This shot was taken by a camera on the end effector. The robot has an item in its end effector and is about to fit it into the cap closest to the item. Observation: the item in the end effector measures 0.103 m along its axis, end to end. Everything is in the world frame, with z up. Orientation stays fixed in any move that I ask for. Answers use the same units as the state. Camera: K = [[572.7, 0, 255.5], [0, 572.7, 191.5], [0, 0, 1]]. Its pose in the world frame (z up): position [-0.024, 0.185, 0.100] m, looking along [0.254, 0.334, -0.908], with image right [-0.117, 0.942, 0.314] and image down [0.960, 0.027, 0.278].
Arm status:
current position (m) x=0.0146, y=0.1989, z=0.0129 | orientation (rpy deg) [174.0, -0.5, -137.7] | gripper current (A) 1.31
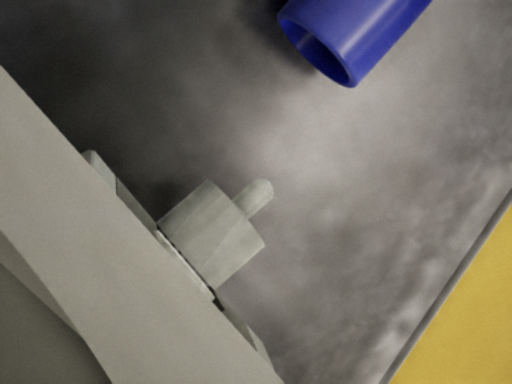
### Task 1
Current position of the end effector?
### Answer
x=0.0146, y=0.1989, z=0.0129
